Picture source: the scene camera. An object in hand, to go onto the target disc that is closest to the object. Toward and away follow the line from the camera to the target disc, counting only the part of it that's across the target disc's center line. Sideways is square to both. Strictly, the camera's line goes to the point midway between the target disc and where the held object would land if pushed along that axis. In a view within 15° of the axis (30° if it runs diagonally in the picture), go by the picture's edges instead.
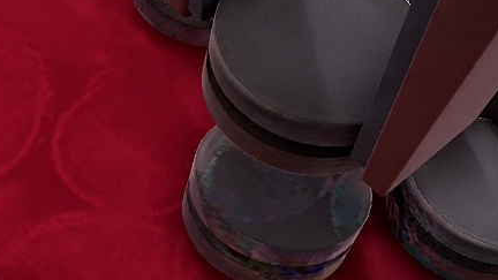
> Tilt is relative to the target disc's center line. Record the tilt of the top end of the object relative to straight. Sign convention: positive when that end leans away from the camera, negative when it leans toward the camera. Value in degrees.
-8°
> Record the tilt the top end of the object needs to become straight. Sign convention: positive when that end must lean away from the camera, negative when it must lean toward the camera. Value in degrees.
8°
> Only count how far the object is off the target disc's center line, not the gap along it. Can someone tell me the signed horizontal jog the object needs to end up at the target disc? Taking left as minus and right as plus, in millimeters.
+3 mm
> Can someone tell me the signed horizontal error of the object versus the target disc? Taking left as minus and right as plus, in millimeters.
-3 mm
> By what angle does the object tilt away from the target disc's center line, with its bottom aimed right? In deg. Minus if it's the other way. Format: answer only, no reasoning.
0
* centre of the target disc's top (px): (284, 175)
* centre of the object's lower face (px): (302, 91)
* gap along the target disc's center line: 20 mm
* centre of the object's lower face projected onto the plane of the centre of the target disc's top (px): (270, 172)
